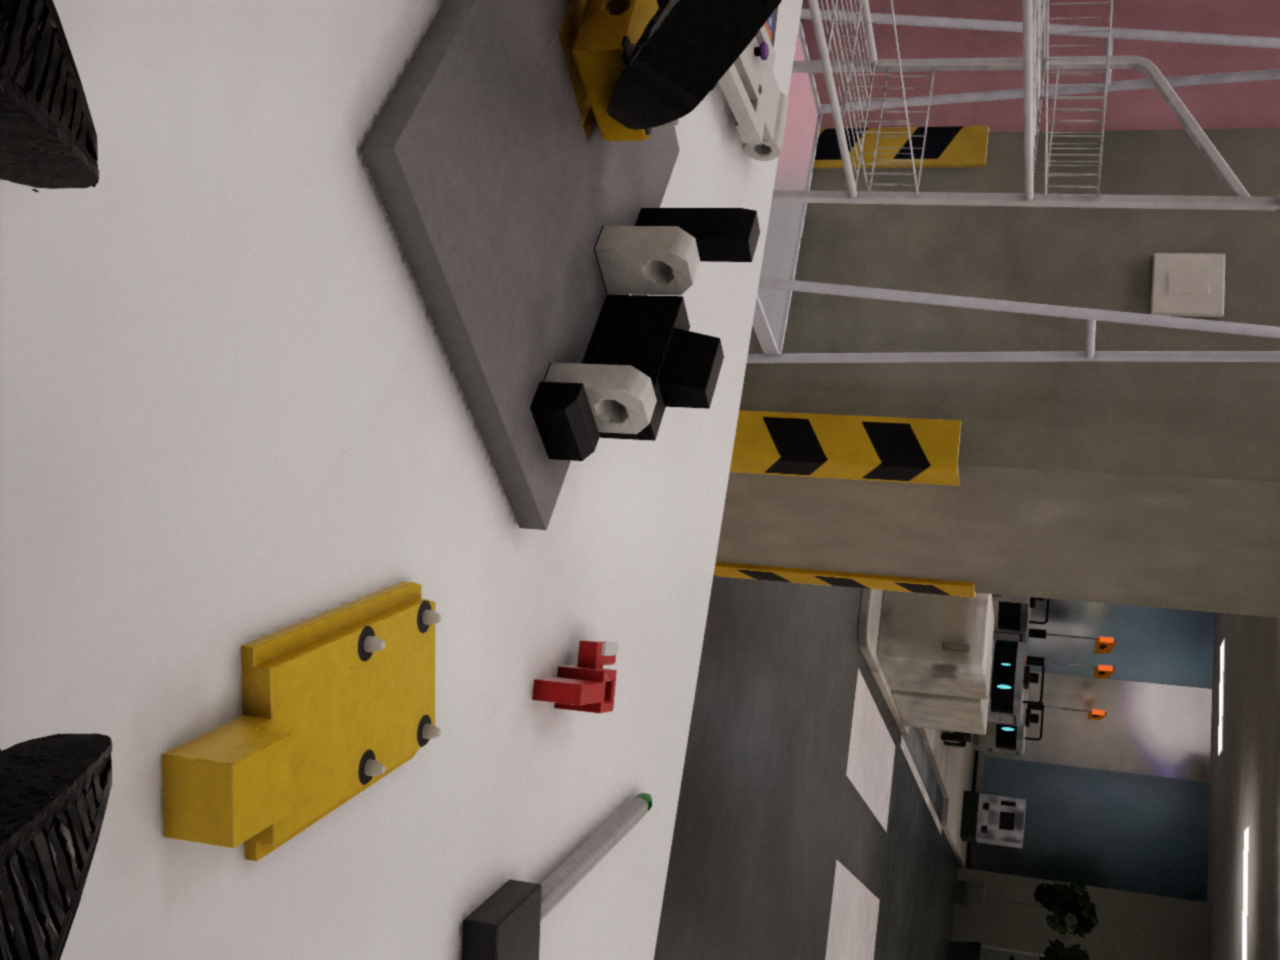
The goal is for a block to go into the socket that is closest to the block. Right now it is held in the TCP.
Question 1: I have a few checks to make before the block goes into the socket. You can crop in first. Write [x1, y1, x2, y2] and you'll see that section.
[450, 10, 690, 250]
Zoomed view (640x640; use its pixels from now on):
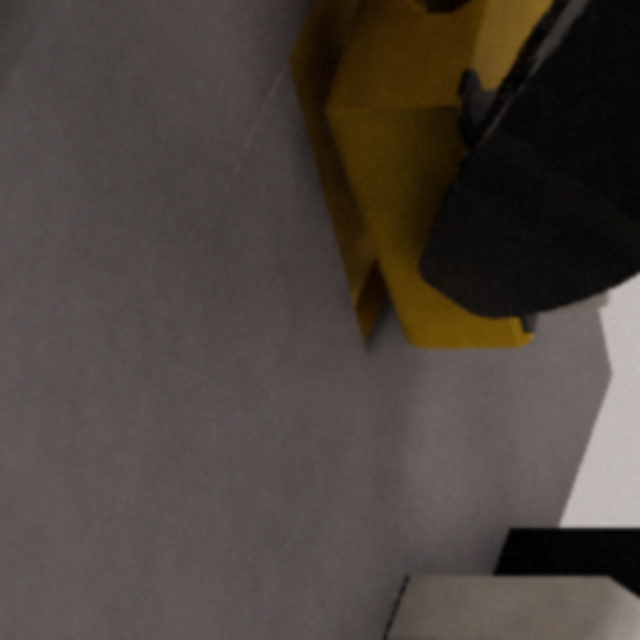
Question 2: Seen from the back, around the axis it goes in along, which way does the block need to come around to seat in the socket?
Clockwise
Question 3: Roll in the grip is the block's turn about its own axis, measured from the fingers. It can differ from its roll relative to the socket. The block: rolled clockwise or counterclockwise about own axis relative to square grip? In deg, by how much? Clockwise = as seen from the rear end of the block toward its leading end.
counterclockwise, 12°
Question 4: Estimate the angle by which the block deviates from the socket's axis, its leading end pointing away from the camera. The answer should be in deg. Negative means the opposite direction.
0
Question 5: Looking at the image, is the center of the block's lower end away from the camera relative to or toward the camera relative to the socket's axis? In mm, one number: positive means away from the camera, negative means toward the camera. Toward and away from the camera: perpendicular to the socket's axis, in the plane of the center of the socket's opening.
0.6
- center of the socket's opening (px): [374, 112]
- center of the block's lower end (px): [399, 113]
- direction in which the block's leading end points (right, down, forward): [-0.95, -0.06, 0.29]
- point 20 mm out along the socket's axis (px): [509, 107]
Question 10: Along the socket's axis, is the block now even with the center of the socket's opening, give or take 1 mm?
no
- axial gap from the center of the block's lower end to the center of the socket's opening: 3.5 mm
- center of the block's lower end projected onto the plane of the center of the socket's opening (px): [376, 114]
